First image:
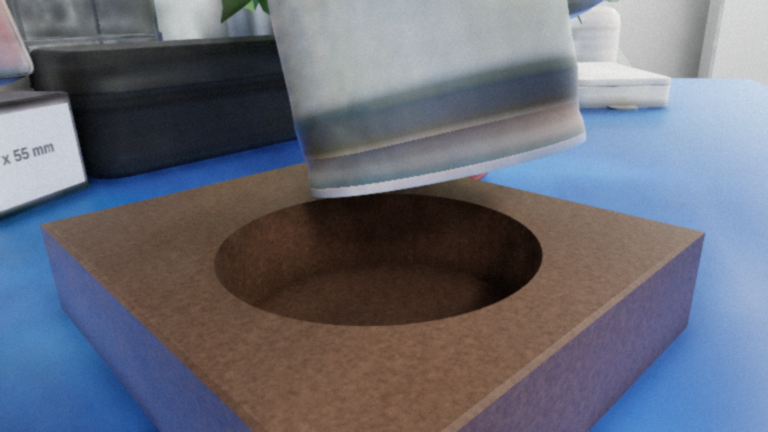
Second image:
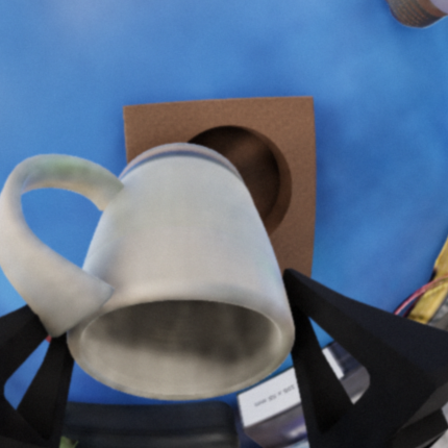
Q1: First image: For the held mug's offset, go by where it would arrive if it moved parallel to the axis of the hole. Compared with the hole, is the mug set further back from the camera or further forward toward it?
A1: Further back
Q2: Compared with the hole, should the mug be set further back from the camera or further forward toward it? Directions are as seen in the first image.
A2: Further forward
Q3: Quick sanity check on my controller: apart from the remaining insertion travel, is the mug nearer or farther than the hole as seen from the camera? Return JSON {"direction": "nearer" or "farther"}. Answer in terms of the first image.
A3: {"direction": "farther"}
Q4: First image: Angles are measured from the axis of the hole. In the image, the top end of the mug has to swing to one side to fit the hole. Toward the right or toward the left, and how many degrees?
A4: Toward the right, 11.1°
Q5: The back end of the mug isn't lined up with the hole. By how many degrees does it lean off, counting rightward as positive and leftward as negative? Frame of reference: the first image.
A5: -11.1°
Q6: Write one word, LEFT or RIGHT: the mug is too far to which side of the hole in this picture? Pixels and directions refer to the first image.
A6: RIGHT
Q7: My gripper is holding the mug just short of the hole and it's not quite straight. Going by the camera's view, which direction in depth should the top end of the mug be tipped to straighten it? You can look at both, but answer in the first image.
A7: Toward the camera
